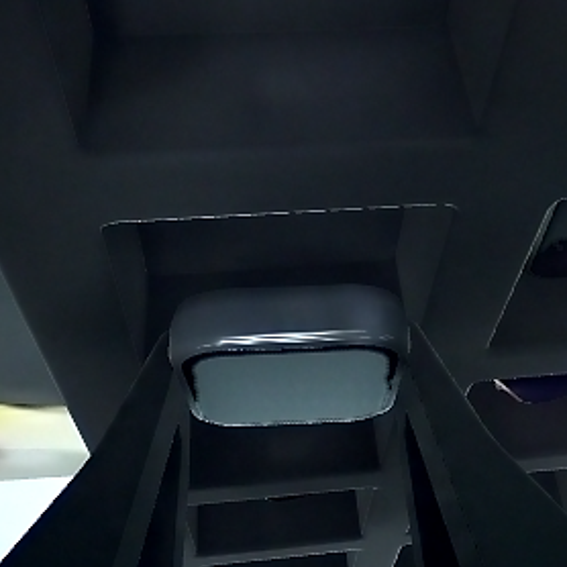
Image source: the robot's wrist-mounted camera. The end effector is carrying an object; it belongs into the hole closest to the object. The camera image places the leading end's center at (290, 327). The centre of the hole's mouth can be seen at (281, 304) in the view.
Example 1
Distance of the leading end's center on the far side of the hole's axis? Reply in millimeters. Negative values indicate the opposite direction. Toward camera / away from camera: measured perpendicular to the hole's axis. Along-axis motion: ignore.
-14
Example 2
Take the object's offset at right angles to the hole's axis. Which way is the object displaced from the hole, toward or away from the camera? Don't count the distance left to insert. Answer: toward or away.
toward
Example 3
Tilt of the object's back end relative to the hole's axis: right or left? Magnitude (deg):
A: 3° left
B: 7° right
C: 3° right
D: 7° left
A
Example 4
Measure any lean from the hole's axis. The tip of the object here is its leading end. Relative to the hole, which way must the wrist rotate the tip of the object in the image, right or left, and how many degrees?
Left, 3 degrees
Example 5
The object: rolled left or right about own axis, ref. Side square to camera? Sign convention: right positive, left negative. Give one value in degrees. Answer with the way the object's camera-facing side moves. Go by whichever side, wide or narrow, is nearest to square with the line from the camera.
-1
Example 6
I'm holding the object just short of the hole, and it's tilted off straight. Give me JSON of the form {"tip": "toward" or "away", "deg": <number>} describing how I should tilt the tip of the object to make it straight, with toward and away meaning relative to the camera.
{"tip": "away", "deg": 6}
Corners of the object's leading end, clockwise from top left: (177, 282), (396, 273), (377, 362), (206, 369)
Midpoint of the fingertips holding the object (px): (290, 346)
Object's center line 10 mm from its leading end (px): (292, 383)
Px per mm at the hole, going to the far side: 2.6
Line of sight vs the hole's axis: 60°
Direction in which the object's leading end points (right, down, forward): [-0.05, -0.86, 0.50]
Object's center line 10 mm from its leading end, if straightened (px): (295, 381)
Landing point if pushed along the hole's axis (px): (285, 266)
